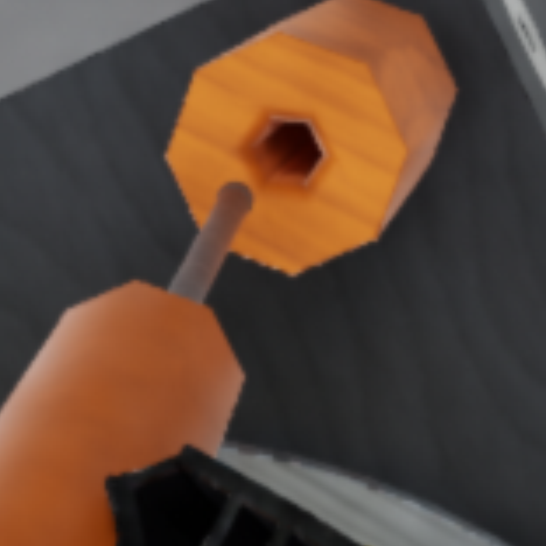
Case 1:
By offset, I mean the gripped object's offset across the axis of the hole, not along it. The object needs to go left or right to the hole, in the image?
Right

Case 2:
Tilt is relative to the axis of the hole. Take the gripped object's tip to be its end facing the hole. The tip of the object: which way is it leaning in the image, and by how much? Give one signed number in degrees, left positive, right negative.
3.5°

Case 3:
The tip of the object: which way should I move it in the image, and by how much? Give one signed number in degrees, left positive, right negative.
-3.5°

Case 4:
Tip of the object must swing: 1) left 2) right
2

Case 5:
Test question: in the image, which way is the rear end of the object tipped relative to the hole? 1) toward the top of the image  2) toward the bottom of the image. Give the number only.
2

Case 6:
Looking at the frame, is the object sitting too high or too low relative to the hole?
Too low
